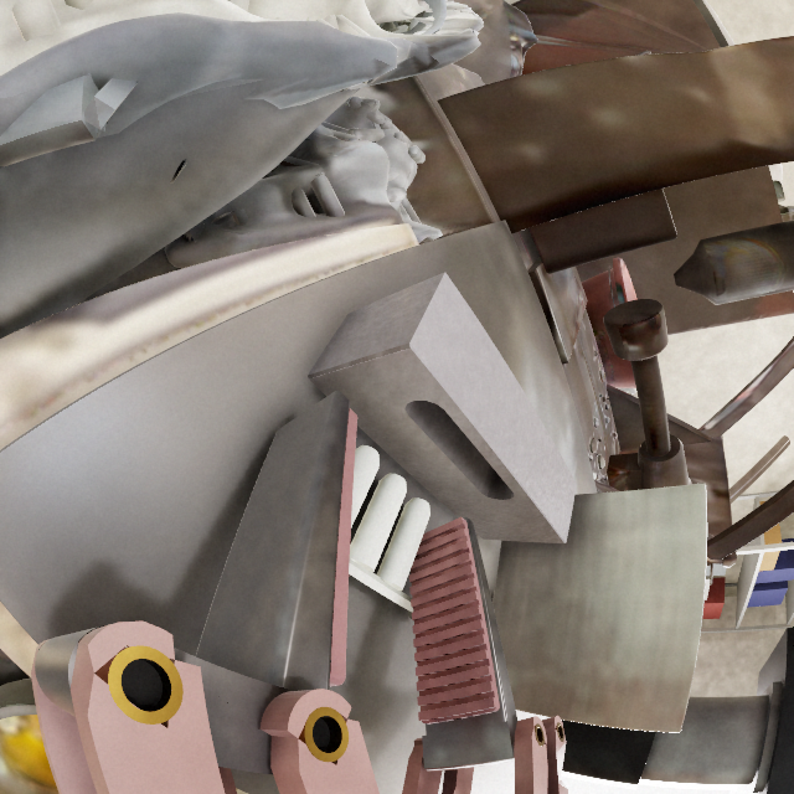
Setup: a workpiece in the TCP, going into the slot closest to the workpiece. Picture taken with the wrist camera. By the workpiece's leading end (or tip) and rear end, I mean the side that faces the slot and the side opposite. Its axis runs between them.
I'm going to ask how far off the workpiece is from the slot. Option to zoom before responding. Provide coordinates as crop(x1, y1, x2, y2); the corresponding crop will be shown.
crop(200, 210, 650, 660)
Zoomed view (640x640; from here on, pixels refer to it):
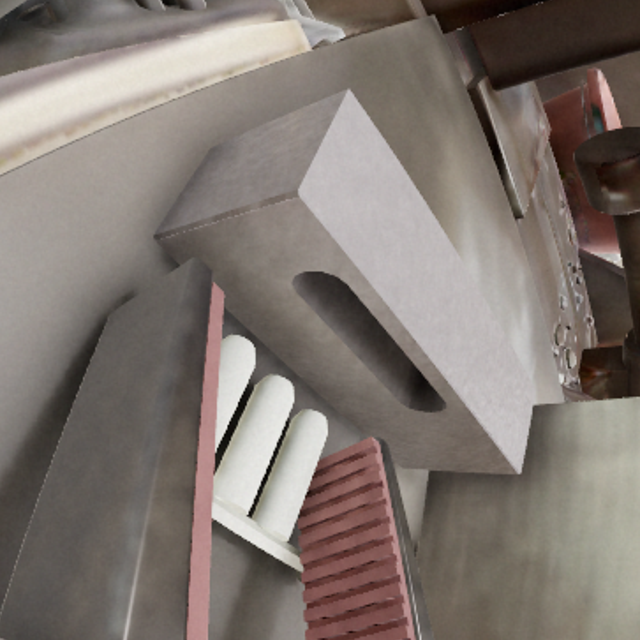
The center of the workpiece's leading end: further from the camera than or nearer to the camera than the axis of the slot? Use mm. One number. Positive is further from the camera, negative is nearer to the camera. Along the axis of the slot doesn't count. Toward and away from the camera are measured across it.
6.0
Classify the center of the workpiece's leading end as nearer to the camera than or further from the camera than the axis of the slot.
Further
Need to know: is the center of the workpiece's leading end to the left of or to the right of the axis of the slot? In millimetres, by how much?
Left, 20.8 mm
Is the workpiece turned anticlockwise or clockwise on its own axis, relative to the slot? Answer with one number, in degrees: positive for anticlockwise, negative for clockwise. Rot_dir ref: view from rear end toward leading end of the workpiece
0
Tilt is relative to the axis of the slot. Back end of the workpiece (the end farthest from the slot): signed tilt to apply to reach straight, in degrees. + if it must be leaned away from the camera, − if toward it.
6°
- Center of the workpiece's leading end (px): (260, 364)
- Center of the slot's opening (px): (378, 352)
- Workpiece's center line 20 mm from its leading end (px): (220, 451)
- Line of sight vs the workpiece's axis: 62°
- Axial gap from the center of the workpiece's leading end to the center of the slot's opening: 8.7 mm
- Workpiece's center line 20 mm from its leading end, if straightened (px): (220, 454)
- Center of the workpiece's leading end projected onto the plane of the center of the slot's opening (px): (276, 328)
